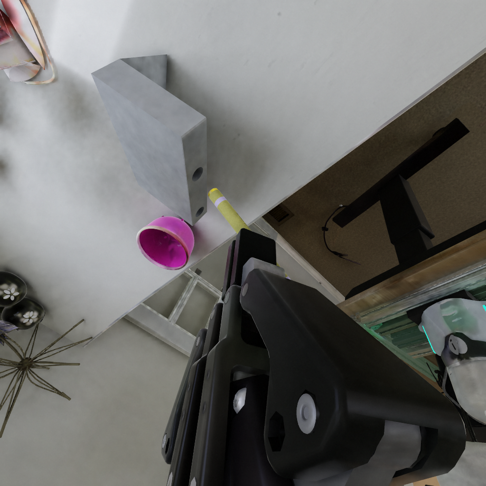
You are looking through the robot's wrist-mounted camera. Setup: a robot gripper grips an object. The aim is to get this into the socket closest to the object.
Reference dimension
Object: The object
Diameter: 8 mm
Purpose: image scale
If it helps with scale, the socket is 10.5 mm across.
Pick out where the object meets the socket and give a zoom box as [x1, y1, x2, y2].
[160, 130, 260, 230]
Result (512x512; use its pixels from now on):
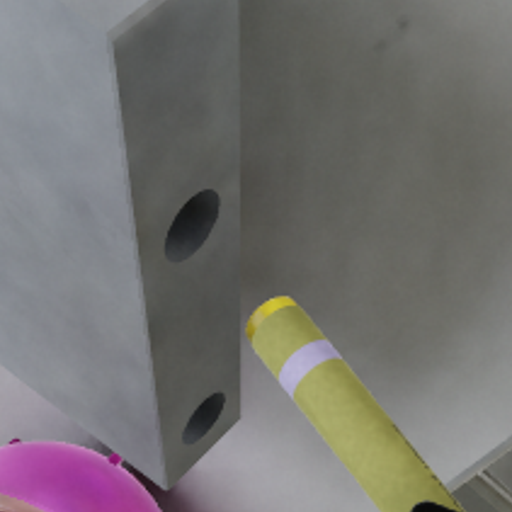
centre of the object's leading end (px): (268, 317)
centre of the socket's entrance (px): (192, 226)
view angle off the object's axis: 60 deg
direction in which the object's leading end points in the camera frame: [-0.59, -0.76, 0.28]
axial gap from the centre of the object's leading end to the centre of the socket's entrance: 14 mm
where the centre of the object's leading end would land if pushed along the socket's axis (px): (182, 254)
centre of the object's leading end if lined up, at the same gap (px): (280, 290)

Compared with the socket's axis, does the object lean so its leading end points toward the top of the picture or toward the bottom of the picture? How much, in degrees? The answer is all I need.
14 deg up

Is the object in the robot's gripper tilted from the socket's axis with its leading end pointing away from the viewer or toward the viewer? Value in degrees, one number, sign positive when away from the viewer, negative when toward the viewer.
10

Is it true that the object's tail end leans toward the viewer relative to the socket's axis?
yes

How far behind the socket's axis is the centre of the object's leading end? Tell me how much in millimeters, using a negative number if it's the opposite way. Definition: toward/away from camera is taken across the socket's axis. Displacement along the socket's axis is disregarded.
2

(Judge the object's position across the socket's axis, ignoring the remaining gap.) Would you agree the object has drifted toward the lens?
No
